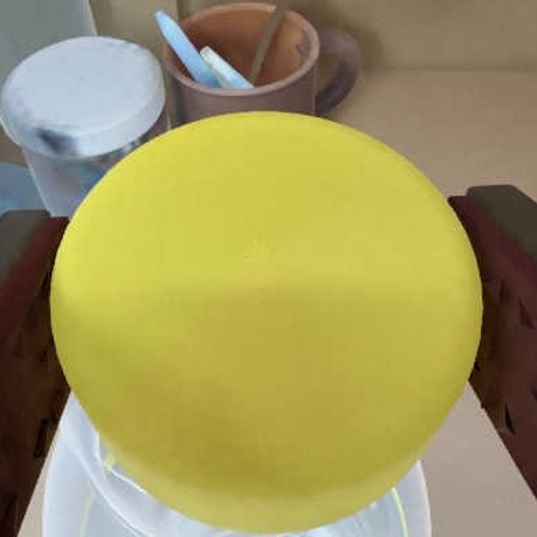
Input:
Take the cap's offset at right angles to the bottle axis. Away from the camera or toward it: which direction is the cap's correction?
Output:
Away from the camera.
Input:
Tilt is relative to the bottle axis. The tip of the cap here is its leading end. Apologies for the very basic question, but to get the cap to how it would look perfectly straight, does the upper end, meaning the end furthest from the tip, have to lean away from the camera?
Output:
Yes
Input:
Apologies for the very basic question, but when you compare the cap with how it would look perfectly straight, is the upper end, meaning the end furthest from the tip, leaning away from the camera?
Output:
No
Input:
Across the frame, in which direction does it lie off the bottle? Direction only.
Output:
right
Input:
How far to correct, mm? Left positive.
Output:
6 mm
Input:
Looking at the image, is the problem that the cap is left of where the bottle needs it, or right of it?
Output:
It's right of it.
